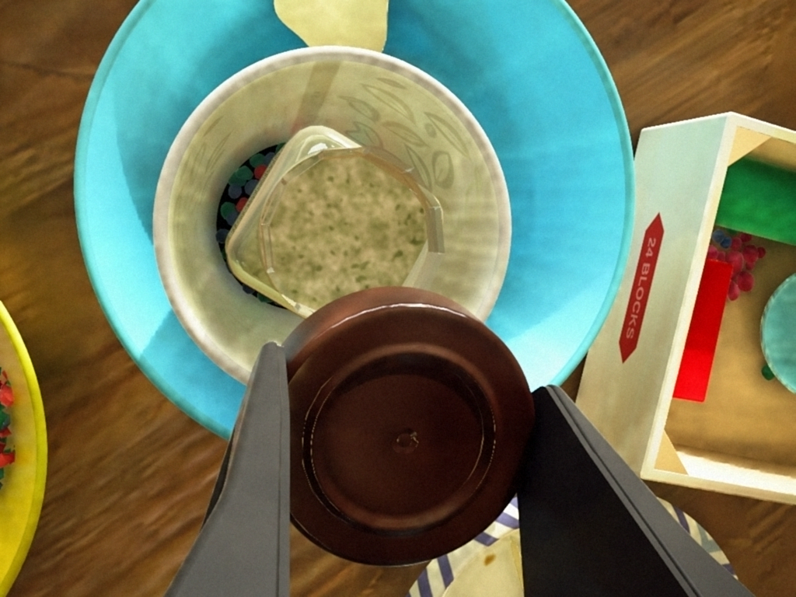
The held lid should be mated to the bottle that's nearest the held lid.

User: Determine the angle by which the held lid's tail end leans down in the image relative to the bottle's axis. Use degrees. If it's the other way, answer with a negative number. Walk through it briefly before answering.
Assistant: Leading end at (389, 414)
10 mm back along its center line: (401, 436)
If it were straight, that would be at (401, 428)
The difference has a component of 8.0 px down in the image
At about 6.16 px/mm, that's 8.0 / 6.16 = 1.3 mm
Its tail end leans asin(1.3 / 10) = 7° that way, so its leading end points up in the image
=> 7
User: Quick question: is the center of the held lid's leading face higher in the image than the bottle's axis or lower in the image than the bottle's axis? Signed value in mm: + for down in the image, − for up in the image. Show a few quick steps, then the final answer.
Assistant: Leading end at (389, 414), bottle at (356, 239)
Gap along the axis ≈ 35.8 mm
Pushed straight on, it lands at (355, 374)
Its miss has a component of 135.1 px down in the image
Scale that way ≈ 4.71 px/mm
Offset = 135.1 / 4.71 = 28.7 mm
=> 28.7
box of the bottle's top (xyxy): [262, 146, 444, 330]
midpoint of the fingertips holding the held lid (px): (403, 373)
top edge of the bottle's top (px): (355, 145)
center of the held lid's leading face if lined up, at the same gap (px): (390, 245)
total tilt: 8°
